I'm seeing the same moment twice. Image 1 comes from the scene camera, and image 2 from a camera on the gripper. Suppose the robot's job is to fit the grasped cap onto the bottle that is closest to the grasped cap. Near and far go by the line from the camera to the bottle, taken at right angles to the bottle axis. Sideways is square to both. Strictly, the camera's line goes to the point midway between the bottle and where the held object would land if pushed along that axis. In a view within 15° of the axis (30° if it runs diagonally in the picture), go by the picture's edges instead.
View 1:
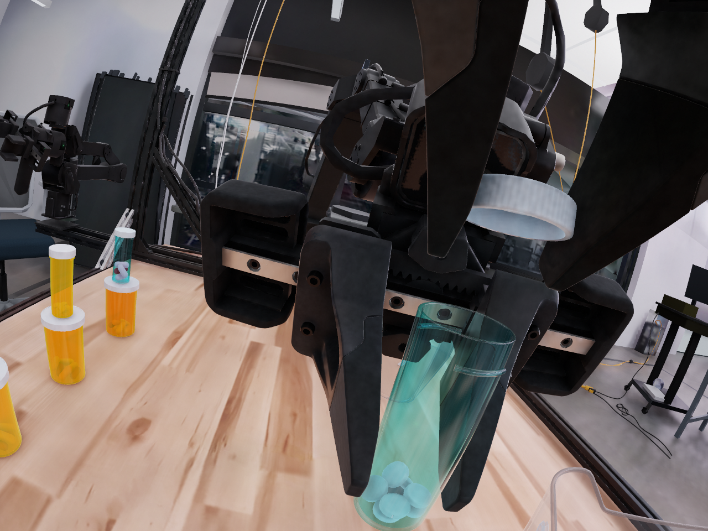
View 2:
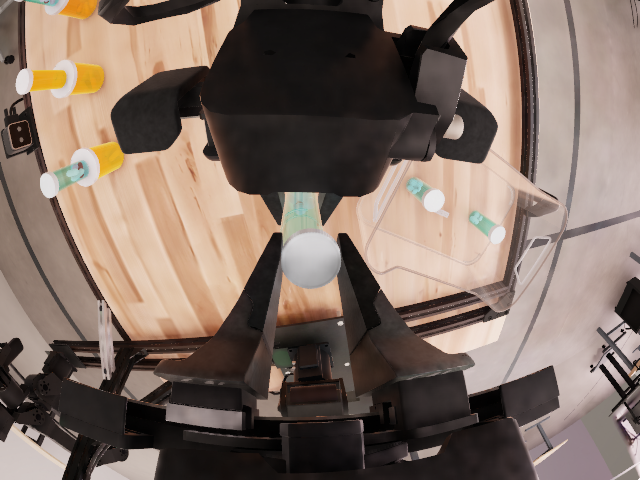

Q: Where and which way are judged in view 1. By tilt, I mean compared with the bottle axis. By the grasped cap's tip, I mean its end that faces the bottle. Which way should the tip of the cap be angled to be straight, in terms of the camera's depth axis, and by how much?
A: Away from the camera, 9°
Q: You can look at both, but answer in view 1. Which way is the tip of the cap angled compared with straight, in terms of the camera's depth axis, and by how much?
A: Toward the camera, 9°
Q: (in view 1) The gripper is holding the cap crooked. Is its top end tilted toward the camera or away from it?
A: away
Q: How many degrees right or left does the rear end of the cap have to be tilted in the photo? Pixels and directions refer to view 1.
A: 4° right.
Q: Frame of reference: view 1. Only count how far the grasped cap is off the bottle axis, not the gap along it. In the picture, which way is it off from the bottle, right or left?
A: right
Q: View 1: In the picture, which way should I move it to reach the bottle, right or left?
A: left
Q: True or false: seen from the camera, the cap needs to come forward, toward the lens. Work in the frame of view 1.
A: True
